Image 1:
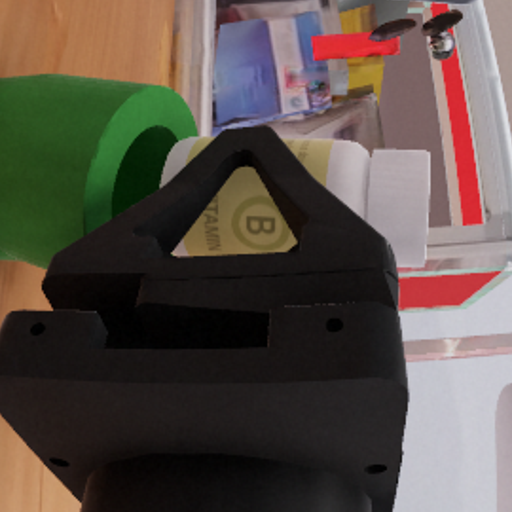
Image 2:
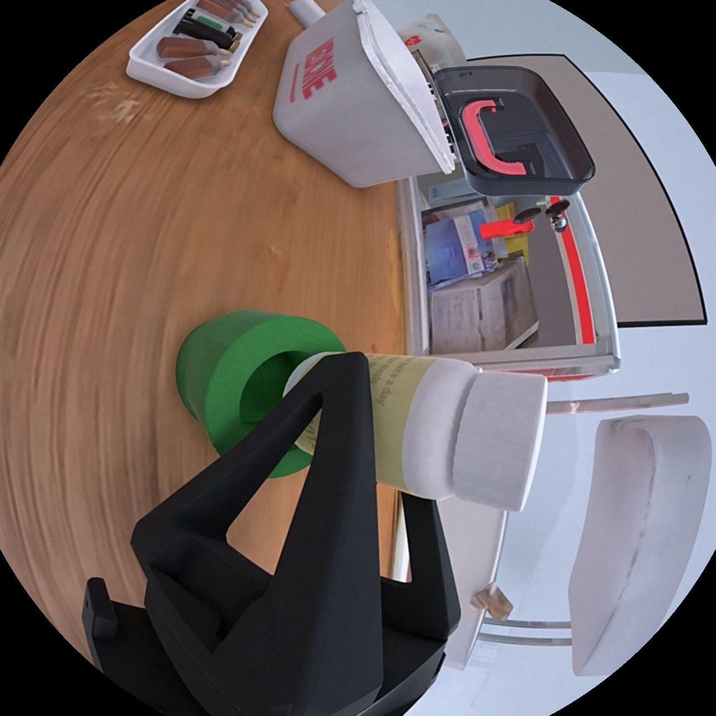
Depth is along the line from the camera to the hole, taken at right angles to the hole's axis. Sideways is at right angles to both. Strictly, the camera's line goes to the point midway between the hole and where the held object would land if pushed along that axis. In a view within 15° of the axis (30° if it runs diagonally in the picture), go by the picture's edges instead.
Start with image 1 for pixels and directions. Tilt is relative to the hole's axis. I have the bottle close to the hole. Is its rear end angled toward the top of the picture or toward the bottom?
Top
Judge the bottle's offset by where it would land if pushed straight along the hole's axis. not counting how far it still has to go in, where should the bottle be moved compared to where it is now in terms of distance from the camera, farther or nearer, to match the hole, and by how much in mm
nearer, 10 mm
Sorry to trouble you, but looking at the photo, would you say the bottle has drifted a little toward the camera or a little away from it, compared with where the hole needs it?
away
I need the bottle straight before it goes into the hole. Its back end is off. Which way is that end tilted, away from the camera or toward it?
Away from the camera.
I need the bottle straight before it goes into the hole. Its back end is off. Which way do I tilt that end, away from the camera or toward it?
Toward the camera.
